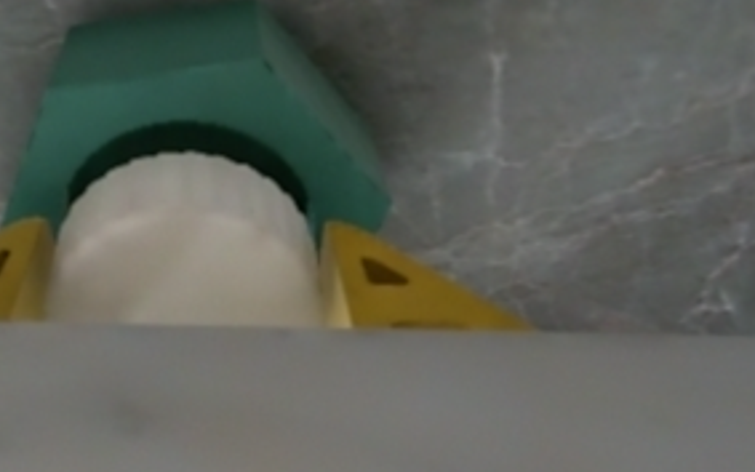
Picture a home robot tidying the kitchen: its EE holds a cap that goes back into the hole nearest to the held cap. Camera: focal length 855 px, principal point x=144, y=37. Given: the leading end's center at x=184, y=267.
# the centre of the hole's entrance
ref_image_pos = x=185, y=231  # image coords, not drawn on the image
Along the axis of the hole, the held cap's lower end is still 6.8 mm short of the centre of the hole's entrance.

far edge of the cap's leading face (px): x=181, y=369
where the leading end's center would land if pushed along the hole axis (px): x=185, y=240

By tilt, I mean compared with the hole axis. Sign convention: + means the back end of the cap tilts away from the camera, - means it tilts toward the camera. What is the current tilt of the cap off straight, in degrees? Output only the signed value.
-3

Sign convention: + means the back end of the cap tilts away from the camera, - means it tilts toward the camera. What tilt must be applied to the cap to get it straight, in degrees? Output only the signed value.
+3

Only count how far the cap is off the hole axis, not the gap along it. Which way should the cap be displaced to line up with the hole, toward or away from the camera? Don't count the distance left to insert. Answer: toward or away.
toward

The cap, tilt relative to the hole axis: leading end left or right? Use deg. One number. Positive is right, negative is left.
-1

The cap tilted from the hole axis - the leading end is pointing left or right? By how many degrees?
left, 1°
